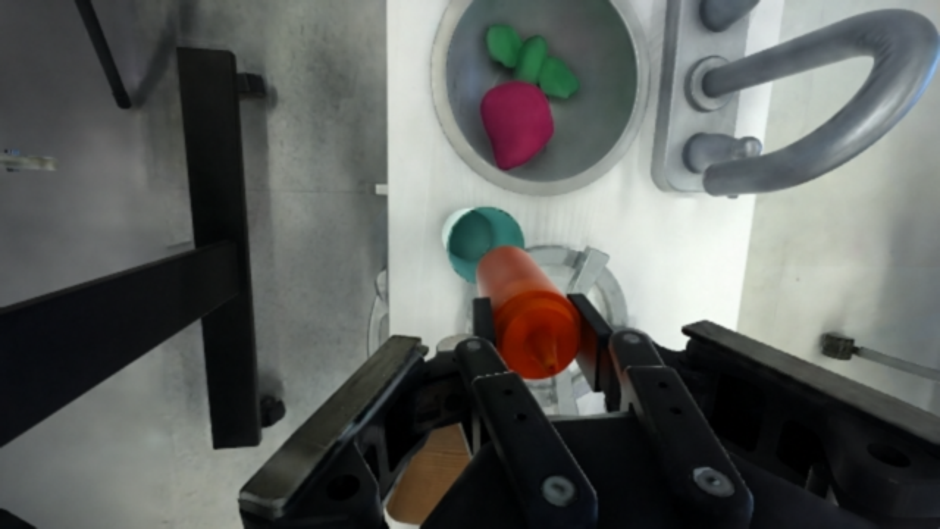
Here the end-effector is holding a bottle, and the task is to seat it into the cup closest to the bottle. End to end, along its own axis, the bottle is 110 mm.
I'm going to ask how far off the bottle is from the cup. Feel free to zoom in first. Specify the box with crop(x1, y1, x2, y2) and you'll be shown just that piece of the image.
crop(400, 150, 700, 450)
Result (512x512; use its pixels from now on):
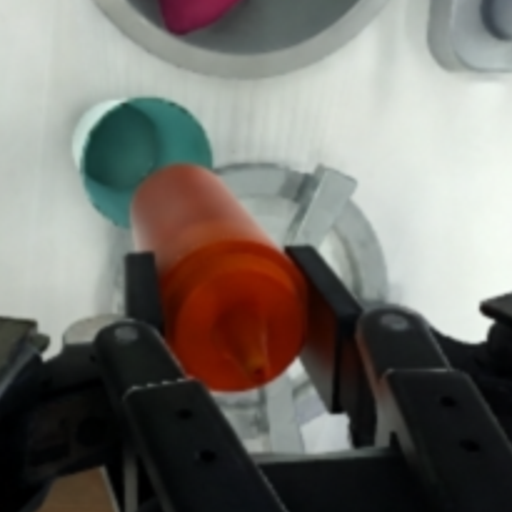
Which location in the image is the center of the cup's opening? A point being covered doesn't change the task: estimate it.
(147, 165)
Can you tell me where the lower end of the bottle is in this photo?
(180, 213)
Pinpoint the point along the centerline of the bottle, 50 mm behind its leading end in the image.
(205, 264)
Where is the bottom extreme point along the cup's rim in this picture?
(147, 228)
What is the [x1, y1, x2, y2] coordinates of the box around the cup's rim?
[84, 100, 209, 228]
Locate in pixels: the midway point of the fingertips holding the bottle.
(217, 285)
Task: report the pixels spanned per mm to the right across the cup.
2.8
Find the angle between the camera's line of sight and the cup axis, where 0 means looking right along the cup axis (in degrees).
14 deg
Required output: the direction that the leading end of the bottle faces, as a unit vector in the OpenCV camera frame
[-0.05, -0.24, 0.97]
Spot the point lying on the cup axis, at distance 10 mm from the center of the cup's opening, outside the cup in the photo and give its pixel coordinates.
(153, 169)
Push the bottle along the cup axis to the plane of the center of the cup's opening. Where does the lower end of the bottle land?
(167, 202)
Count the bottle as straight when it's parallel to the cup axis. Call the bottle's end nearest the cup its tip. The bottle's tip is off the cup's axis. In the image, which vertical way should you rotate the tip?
Down
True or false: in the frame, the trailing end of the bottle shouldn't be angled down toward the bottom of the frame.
True
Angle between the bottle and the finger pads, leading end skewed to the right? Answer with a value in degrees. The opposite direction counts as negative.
-1
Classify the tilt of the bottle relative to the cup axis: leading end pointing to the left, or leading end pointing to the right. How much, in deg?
Right, 7 deg
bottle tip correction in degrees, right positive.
-7
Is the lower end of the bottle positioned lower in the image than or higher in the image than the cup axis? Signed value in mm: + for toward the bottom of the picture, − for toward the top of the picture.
13
